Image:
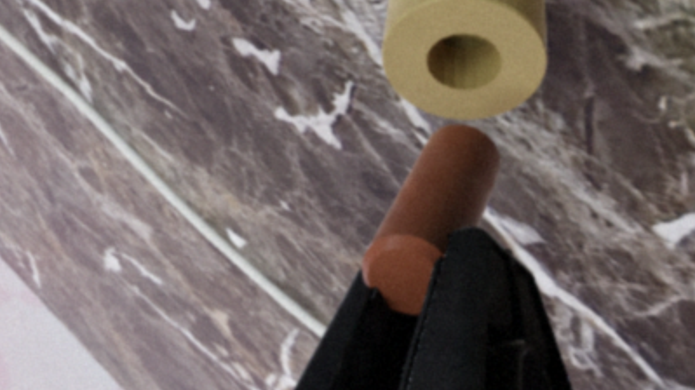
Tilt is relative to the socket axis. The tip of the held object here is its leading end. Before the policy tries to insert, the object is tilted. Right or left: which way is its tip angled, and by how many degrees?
Right, 11.8 degrees
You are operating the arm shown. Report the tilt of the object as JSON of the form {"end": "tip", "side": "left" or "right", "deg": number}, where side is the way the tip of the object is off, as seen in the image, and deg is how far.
{"end": "tip", "side": "right", "deg": 11.8}
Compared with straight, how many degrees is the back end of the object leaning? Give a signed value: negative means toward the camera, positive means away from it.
-18.2°
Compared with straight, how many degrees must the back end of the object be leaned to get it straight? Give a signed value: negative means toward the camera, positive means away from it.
+18.2°
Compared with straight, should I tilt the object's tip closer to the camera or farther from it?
Closer to the camera.
